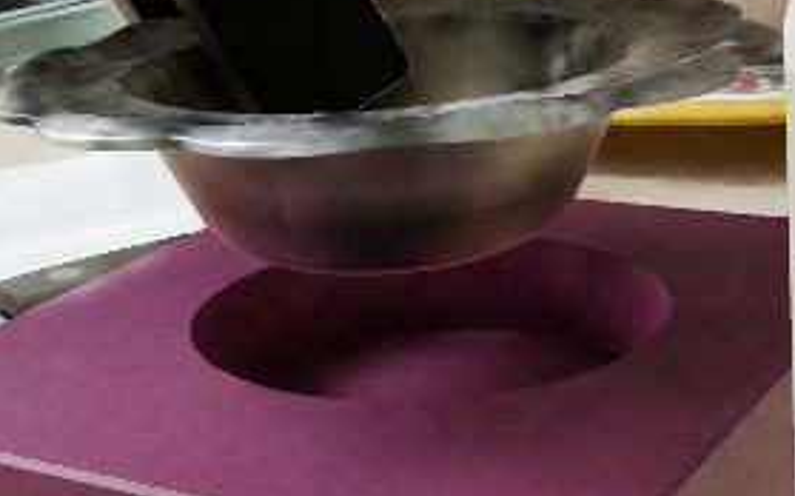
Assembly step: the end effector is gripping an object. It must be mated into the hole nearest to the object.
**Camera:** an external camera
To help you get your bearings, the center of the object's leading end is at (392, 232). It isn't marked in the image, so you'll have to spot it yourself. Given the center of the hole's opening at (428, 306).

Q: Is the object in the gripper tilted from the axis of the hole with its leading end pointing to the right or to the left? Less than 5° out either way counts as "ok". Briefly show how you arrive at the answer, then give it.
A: Leading end at (392, 232)
20 mm back along its center line: (379, 74)
If it were straight, that would be at (380, 75)
The difference has a component of 1.3 px to the left
At about 8.26 px/mm, that's 1.3 / 8.26 = 0.2 mm
Its back end leans asin(0.2 / 20) = 1° that way, so its leading end points to the right
Answer: ok
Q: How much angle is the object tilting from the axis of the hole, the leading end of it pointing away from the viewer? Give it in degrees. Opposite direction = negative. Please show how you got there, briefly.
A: If it were straight, the object would be seen about 73° from end-on
It's seen about 74° from end-on
Its back end leans 74 - 73 = 1° away from the viewer, so its leading end points toward the viewer
Answer: -1
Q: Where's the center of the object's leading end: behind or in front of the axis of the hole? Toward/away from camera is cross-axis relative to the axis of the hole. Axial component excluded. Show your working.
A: Leading end at (392, 232), hole at (428, 306)
Gap along the axis ≈ 11.5 mm
Pushed straight in, it lands at (398, 319)
Its miss has a component of 10.7 px toward the viewer
Scale that way ≈ 2.7 px/mm
Offset = 10.7 / 2.7 = 4.0 mm
Answer: In front
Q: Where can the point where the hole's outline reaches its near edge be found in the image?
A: (437, 400)
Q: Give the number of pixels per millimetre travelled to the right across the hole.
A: 7.8
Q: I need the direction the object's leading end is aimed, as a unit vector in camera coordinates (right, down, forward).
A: [0.08, 0.96, 0.25]
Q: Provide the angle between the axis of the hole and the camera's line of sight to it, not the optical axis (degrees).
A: 70
